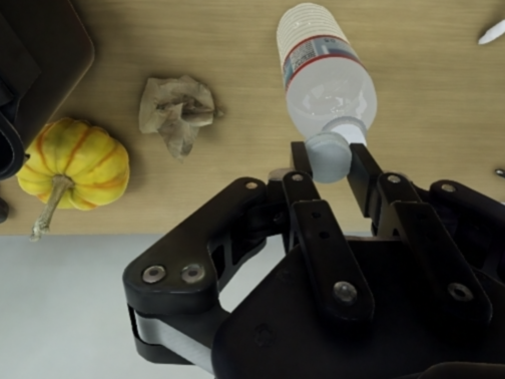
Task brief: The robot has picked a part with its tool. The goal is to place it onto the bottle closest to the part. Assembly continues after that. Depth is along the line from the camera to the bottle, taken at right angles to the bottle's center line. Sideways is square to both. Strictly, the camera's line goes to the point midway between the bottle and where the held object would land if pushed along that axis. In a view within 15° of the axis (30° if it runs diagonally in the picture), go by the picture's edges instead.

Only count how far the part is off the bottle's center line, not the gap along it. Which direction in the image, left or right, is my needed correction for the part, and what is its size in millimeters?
Right, 13.2 mm
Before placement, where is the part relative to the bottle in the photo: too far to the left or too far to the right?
It's too far to the left.
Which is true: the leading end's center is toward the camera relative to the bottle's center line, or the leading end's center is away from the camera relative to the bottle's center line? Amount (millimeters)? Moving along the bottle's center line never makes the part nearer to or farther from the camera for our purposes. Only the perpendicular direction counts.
Toward, 10.1 mm
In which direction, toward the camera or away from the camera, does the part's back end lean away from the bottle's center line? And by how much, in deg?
Toward, 11°
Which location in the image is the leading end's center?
[324, 152]
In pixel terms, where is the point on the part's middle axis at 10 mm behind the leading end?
[327, 162]
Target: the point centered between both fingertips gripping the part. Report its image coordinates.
[325, 158]
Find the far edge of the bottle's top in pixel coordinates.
[351, 160]
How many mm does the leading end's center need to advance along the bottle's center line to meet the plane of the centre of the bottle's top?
8.8 mm
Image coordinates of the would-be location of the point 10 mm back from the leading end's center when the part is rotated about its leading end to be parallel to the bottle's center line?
[327, 165]
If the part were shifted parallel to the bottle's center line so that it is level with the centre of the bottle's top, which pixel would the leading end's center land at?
[321, 142]
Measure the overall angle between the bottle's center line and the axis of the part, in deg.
12°
